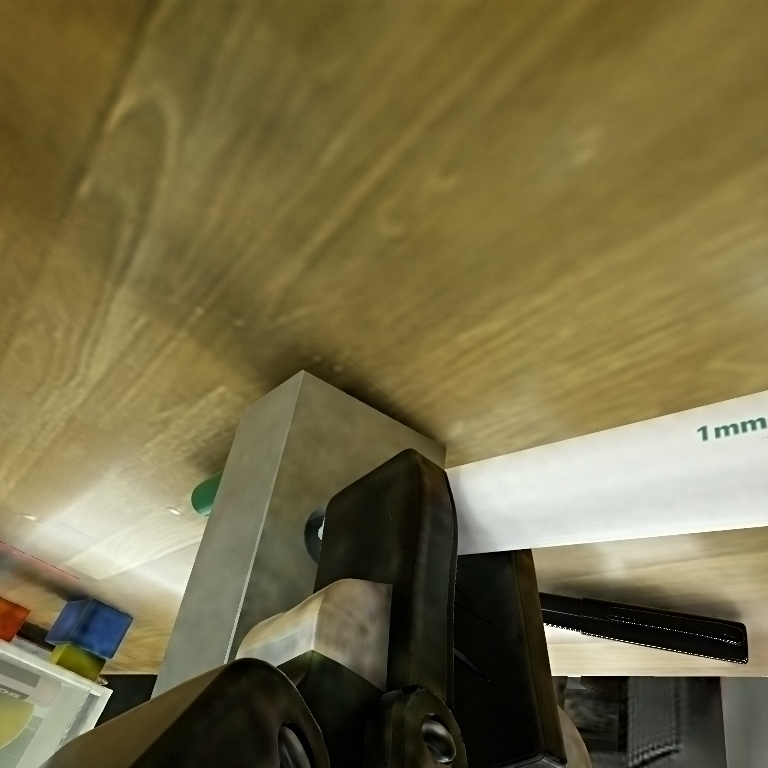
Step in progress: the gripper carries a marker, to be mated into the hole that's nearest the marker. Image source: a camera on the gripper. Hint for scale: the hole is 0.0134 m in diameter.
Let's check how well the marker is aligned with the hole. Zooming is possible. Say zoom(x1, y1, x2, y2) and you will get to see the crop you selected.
zoom(220, 480, 360, 620)
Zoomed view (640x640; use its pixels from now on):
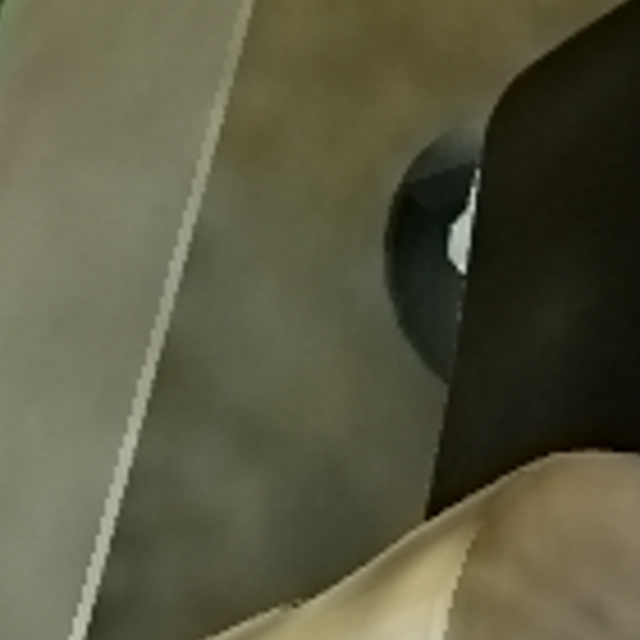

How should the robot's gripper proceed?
Tilt the marker's back end 4 deg toward the top of the picture, pivoting on its leading end. Move the marker 1.2 mm toward the bottom of the picture and 3.8 mm away from the viewer. Then push it straight in.

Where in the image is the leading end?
[462, 246]

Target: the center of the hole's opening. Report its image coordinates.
[503, 260]

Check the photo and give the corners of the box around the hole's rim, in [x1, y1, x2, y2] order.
[383, 121, 616, 405]

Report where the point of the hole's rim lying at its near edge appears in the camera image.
[388, 294]

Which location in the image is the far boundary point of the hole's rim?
[610, 229]

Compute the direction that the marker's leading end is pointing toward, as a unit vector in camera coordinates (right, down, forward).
[-0.67, 0.28, 0.69]

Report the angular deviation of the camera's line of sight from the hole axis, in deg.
36 deg

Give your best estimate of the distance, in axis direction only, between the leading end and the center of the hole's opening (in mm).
2.4 mm

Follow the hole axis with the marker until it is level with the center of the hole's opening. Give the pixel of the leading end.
[434, 254]

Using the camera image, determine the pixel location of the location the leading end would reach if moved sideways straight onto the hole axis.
[532, 252]
